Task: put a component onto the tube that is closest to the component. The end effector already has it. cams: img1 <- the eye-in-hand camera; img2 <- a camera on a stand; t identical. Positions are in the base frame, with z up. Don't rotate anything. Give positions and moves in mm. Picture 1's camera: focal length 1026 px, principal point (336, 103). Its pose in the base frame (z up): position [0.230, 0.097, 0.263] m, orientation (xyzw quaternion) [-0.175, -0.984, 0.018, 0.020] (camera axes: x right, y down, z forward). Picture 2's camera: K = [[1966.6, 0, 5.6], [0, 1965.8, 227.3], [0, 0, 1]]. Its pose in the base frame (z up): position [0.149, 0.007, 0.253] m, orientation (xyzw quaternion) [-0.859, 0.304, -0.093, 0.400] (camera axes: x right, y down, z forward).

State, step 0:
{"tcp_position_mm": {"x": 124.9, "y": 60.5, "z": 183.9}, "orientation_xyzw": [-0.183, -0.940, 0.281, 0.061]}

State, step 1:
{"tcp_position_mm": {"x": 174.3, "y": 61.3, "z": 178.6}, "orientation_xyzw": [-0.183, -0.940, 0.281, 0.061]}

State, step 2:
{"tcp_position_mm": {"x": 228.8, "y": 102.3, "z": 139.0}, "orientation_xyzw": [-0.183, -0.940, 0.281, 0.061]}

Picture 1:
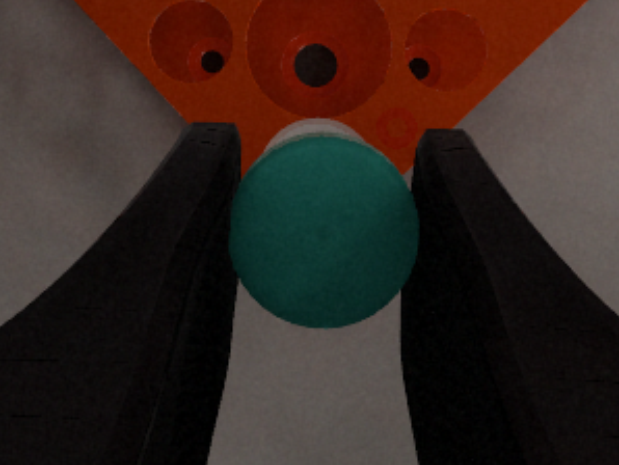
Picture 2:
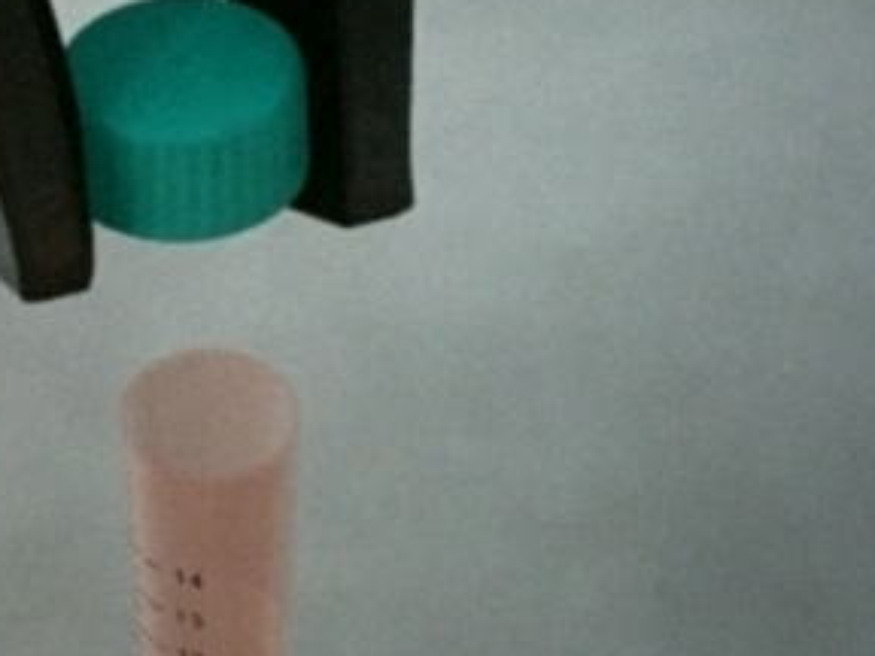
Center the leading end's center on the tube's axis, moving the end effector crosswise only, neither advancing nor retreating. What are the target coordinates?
{"x": 227.4, "y": 97.9, "z": 139.0}
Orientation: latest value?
[-0.183, -0.940, 0.281, 0.061]
